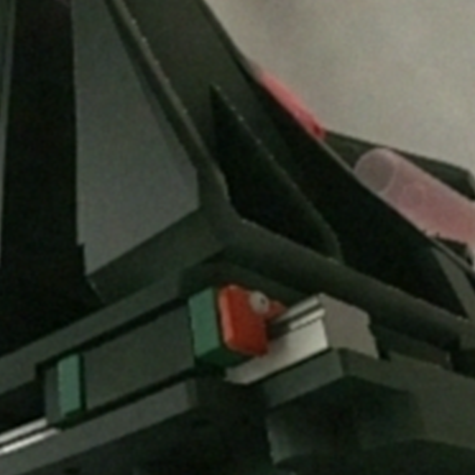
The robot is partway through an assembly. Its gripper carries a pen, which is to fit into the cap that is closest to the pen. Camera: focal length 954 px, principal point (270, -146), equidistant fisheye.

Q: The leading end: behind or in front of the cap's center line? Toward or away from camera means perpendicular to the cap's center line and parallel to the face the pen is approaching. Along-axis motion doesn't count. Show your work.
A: Leading end at (321, 138), cap at (374, 173)
Gap along the axis ≈ 14.1 mm
Pushed straight in, it lands at (358, 162)
Its miss has a component of 19.2 px away from the viewer
Scale that way ≈ 3.24 px/mm
Offset = 19.2 / 3.24 = 5.9 mm
Answer: behind
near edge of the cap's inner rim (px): (389, 183)
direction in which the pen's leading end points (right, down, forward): [0.64, 0.58, 0.51]
